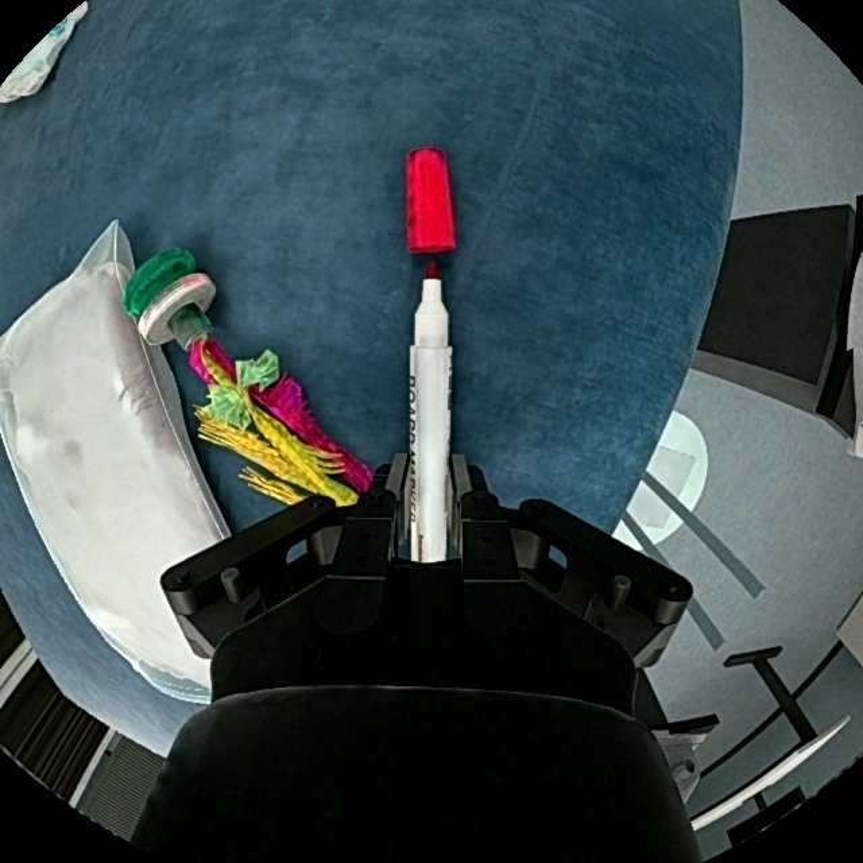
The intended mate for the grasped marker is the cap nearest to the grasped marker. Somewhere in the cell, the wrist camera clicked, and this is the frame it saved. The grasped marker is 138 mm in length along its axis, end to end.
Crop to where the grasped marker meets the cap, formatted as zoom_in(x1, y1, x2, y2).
zoom_in(350, 210, 490, 350)
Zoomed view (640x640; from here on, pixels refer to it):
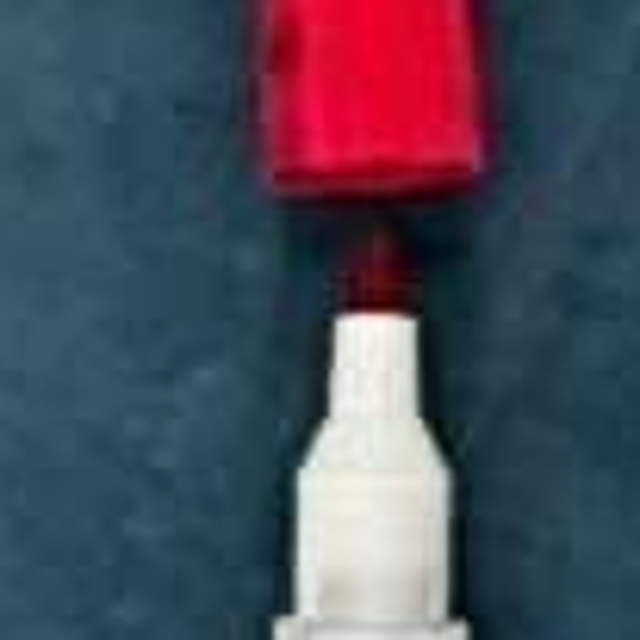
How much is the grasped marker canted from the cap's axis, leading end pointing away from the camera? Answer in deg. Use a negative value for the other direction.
+2
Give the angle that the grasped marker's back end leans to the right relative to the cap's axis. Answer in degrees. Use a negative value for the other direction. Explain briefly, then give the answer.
Leading end at (376, 235)
20 mm back along its center line: (373, 475)
If it were straight, that would be at (391, 475)
The difference has a component of 17.9 px to the left
At about 12.4 px/mm, that's 17.9 / 12.4 = 1.4 mm
Its back end leans asin(1.4 / 20) = 4° that way, so its leading end points to the right
Answer: -4
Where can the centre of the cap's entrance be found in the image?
(375, 176)
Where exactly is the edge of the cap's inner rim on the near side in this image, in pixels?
(374, 164)
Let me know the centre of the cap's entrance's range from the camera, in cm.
14.6 cm
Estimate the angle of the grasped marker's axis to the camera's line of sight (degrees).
82
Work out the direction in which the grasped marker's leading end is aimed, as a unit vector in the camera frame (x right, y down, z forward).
[0.01, -0.95, -0.30]
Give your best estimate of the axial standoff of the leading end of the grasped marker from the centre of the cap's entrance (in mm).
5.0
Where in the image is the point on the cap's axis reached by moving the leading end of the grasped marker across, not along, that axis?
(378, 235)
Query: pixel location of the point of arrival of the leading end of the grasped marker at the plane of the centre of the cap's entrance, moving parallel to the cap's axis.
(373, 176)
